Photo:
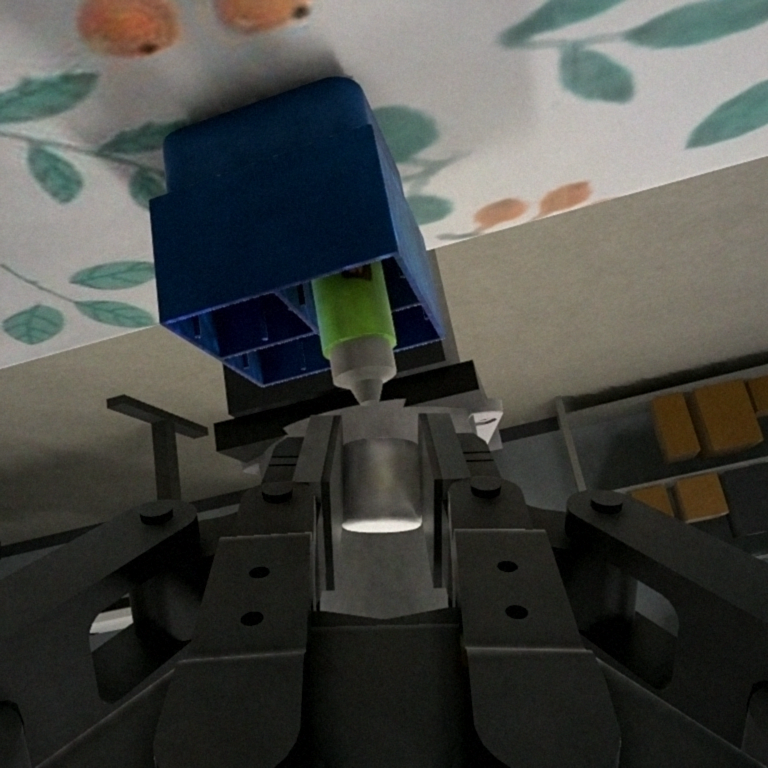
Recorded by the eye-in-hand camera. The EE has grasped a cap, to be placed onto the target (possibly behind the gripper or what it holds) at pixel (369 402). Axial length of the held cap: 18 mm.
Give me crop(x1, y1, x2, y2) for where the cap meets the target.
crop(290, 380, 480, 570)
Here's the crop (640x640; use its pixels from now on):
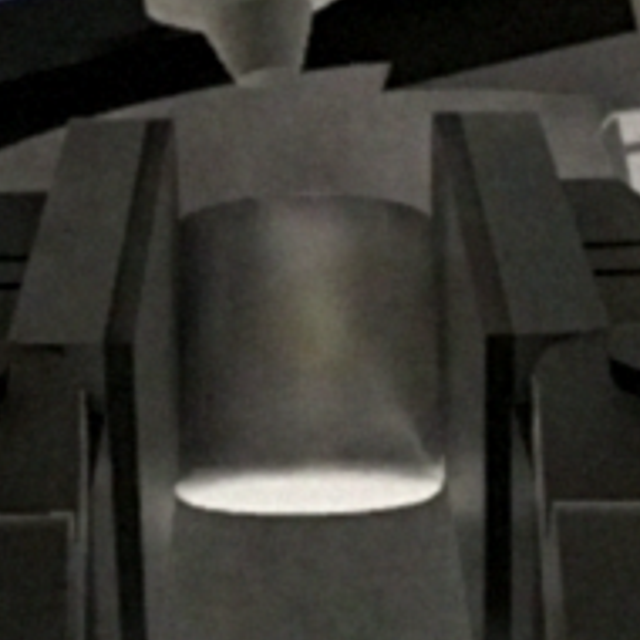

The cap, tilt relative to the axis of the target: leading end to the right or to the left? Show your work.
Leading end at [303, 225]
10 mm back along its center line: [306, 371]
If it were straight, that would be at [329, 369]
The difference has a component of 23.4 px to the left
At about 14.95 px/mm, that's 23.4 / 14.95 = 1.6 mm
Its tail end leans asin(1.6 / 10) = 9° that way, so its leading end points to the right
=> Right

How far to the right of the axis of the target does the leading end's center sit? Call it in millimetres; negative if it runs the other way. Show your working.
Leading end at [303, 225], target at [268, 77]
Gap along the axis ≈ 10.8 mm
Pushed straight on, it lands at [276, 76]
Its miss has a component of 8.1 px to the right
Scale that way ≈ 14.37 px/mm
Offset = 8.1 / 14.37 = 0.6 mm
=> 0.6

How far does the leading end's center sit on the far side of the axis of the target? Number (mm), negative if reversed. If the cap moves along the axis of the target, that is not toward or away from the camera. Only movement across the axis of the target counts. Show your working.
Leading end at [303, 225], target at [268, 77]
Gap along the axis ≈ 10.8 mm
Pushed straight on, it lands at [276, 76]
Its miss has a component of 0.4 px further from the camera
Scale that way ≈ 4.01 px/mm
Offset = 0.4 / 4.01 = 0.1 mm
=> 0.1

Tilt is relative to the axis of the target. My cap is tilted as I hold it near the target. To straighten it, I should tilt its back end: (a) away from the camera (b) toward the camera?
a
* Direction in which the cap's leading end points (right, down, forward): [-0.02, -0.94, 0.33]
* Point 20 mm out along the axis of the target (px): [319, 359]
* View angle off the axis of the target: 74°
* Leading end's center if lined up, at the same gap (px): [295, 226]
